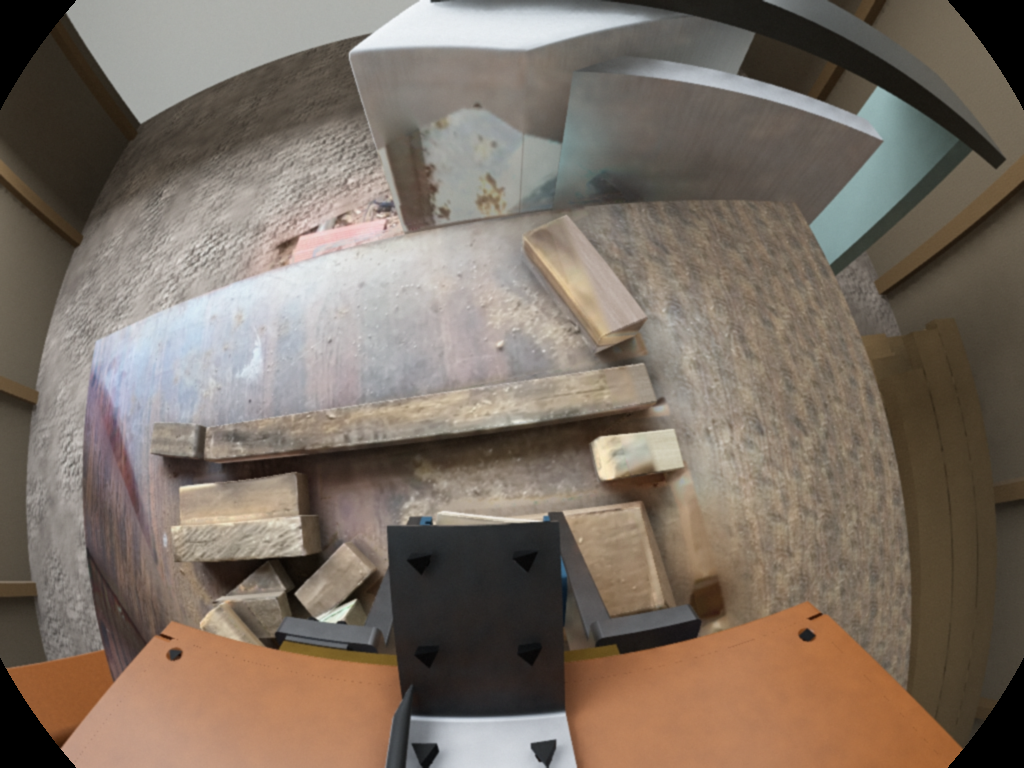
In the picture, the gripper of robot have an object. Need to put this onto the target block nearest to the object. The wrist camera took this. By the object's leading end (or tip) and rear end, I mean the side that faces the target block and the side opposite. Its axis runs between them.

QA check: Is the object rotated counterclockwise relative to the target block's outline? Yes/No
No
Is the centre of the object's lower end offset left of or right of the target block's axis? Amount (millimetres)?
22 mm left
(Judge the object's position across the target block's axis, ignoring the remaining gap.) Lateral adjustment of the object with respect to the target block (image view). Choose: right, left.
Right
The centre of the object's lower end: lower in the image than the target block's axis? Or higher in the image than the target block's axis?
Higher
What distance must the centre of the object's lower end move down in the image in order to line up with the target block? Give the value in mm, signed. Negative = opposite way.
18
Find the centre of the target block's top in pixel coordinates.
(539, 578)
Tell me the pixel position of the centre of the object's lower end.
(490, 544)
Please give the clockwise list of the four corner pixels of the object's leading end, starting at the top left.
(442, 510), (543, 520), (538, 575), (436, 565)
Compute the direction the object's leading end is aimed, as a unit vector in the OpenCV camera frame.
[-0.03, 0.28, 0.96]
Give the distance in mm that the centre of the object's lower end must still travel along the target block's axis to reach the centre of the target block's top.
Hard to tell when looking along the axis: about 2 to 22 mm. A look from the side would settle it.
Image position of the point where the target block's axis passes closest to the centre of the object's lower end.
(542, 585)
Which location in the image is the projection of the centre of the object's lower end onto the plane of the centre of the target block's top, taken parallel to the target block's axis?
(491, 540)
